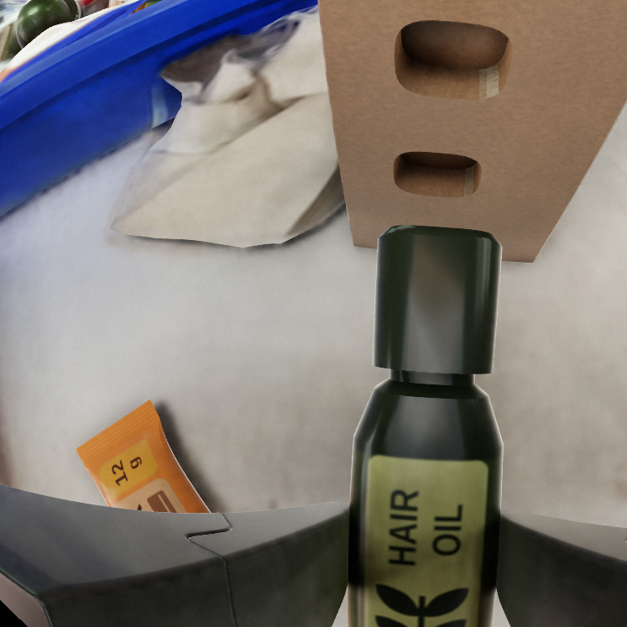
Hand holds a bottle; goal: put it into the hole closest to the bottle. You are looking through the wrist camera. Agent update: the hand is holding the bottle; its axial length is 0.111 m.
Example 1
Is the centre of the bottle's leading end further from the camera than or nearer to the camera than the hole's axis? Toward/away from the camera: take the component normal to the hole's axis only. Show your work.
Leading end at (440, 237), hole at (452, 62)
Gap along the axis ≈ 36.3 mm
Pushed straight in, it lands at (450, 101)
Its miss has a component of 38.2 px further from the camera
Scale that way ≈ 3.17 px/mm
Offset = 38.2 / 3.17 = 12.1 mm
So: further
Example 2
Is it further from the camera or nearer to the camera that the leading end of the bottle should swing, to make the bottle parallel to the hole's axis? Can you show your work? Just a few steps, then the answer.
If it were straight, the bottle would be seen about 63° from end-on
It's seen about 77° from end-on
Its rear end leans 77 - 63 = 14° further from the camera, so its leading end points nearer to the camera
So: further
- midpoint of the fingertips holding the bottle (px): (430, 525)
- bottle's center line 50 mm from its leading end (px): (425, 496)
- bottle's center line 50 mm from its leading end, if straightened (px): (422, 512)
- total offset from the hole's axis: 12.0 mm
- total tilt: 14°
